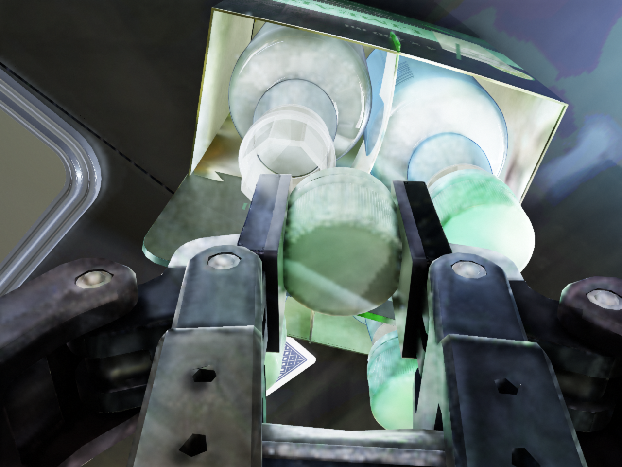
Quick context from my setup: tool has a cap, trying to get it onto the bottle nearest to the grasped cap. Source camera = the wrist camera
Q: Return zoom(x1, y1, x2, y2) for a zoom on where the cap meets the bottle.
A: zoom(220, 30, 540, 350)
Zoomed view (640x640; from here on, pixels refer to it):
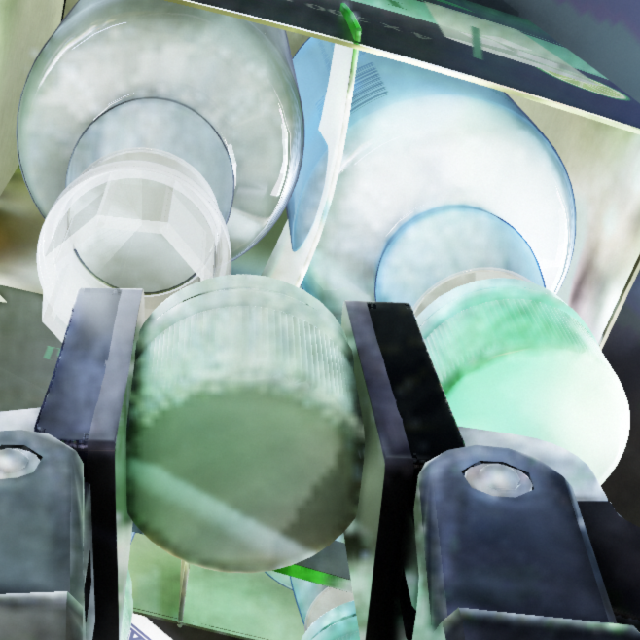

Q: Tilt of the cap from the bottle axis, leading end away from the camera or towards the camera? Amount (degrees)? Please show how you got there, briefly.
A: If it were straight, the cap would be seen about 27° from end-on
It's seen about 32° from end-on
Its tail end leans 32 - 27 = 5° away from the camera, so its leading end points towards the camera
So: towards, 5 degrees

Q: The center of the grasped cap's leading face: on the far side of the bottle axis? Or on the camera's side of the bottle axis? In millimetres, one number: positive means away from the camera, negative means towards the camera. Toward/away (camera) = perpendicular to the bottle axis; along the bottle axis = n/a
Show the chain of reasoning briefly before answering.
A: Leading end at [240, 373], bottle at [126, 298]
Gap along the axis ≈ 6.9 mm
Pushed straight on, it lands at [240, 346]
Its miss has a component of 37.0 px away from the camera
Scale that way ≈ 7.85 px/mm
Offset = 37.0 / 7.85 = 4.7 mm
So: 4.7

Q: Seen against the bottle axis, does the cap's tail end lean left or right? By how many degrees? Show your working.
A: Leading end at [240, 373]
20 mm back along its center line: [242, 482]
If it were straight, that would be at [241, 466]
The difference has a component of 3.0 px right
At about 10.32 px/mm, that's 3.0 / 10.32 = 0.3 mm
Its tail end leans asin(0.3 / 20) = 1° that way, so its leading end points left
So: right, 1 degree
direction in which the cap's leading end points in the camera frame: [0.03, -0.56, 0.83]
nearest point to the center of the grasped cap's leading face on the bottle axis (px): [121, 323]
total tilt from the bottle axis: 5 degrees
